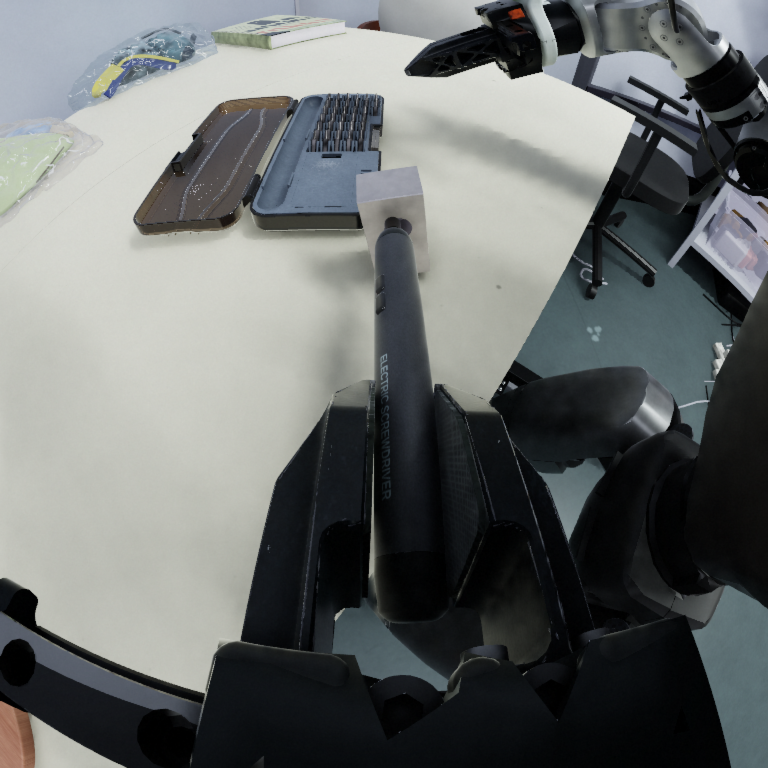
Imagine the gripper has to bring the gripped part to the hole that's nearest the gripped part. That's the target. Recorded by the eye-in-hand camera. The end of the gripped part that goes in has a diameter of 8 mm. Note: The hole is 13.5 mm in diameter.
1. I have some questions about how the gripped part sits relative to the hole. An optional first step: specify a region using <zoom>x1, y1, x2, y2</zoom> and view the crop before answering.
<zoom>330, 170, 440, 280</zoom>
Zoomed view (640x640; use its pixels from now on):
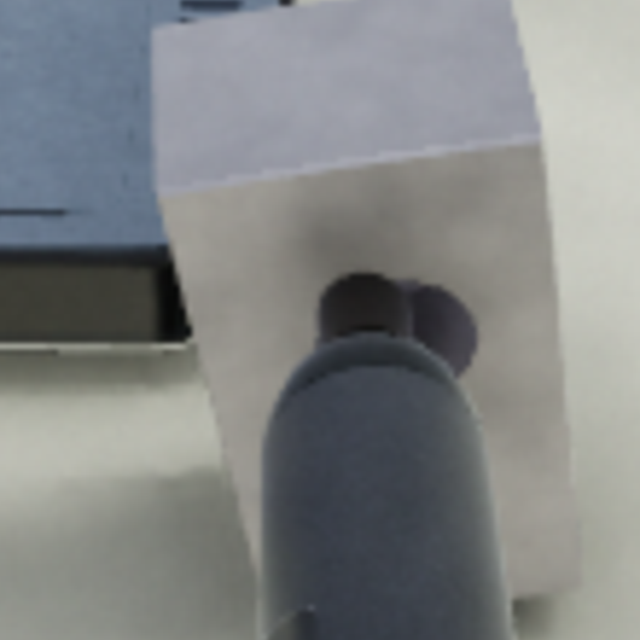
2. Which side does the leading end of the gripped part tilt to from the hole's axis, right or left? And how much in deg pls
1 degree right
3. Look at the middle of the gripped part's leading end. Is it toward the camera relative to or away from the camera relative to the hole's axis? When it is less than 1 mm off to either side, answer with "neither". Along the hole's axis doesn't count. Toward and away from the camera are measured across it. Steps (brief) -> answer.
Leading end at [363, 311], hole at [397, 343]
Gap along the axis ≈ 1.8 mm
Pushed straight in, it lands at [361, 296]
Its miss has a component of 50.3 px toward the camera
Scale that way ≈ 9.16 px/mm
Offset = 50.3 / 9.16 = 5.5 mm
So: Toward
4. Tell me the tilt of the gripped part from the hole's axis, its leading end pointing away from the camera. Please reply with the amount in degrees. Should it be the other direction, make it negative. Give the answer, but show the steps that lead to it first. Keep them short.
If it were straight, the gripped part would be seen about 40° from end-on
It's seen about 27° from end-on
Its rear end leans 40 - 27 = 13° toward the camera, so its leading end points away from the camera
So: 13
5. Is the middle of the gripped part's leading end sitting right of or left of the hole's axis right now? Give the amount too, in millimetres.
2.4 mm left
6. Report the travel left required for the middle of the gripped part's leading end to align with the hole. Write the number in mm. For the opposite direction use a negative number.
-2.4
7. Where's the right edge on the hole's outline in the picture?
[479, 334]
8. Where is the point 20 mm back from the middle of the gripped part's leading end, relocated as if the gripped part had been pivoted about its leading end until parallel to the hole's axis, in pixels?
[383, 480]
